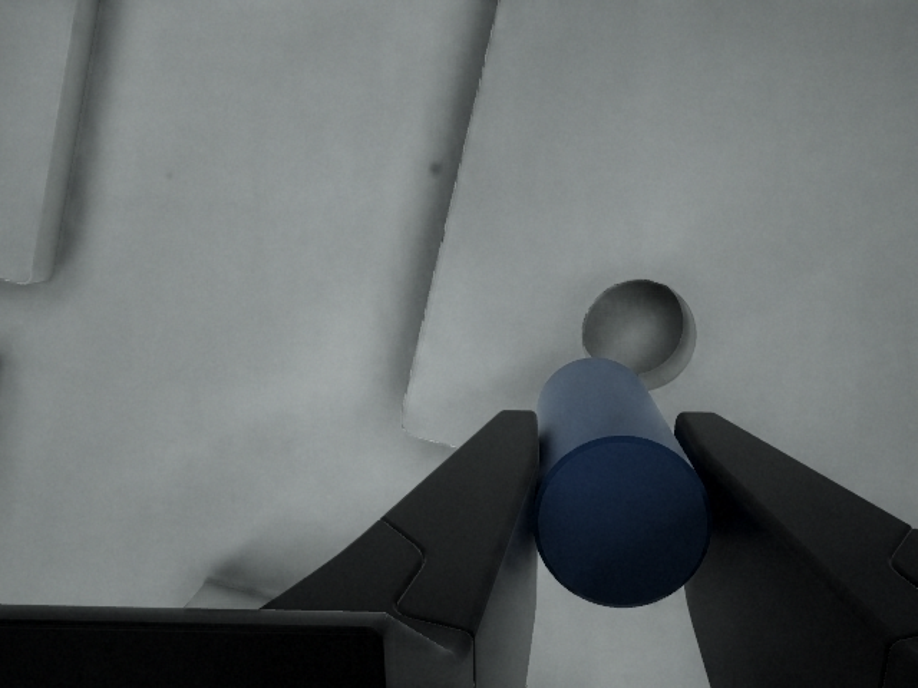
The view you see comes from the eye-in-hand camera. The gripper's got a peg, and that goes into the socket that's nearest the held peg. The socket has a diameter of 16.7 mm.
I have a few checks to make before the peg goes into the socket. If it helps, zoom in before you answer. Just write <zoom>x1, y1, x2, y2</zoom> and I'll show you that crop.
<zoom>390, 160, 850, 620</zoom>
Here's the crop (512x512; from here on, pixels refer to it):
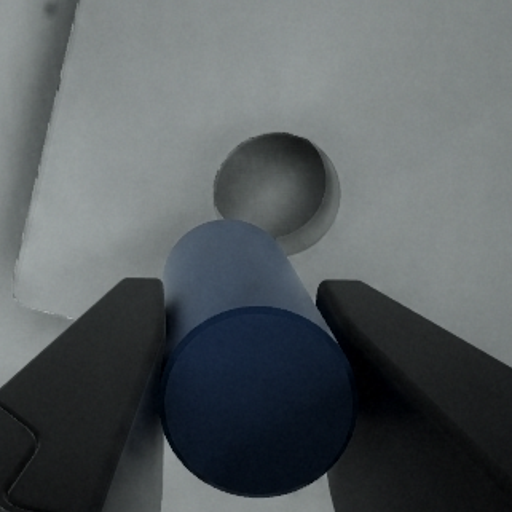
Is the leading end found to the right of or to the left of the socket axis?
left
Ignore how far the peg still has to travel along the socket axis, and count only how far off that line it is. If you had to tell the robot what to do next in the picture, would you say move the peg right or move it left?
I'd say move it right.
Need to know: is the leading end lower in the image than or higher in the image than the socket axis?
lower
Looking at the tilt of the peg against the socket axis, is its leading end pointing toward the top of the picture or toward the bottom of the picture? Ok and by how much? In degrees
2 deg down
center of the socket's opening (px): x=276, y=195
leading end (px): x=226, y=282
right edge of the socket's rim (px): x=340, y=196
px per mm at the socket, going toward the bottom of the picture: 7.4
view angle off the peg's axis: 12 deg
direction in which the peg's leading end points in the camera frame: [0.09, -0.13, 0.99]
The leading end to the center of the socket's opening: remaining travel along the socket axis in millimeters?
Can't tell exactly from nearly end-on: roughly 4 to 20 mm. A side view would settle it.
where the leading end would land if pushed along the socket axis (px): x=222, y=261
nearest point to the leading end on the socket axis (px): x=285, y=210
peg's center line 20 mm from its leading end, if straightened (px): x=235, y=323
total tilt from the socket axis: 2 deg
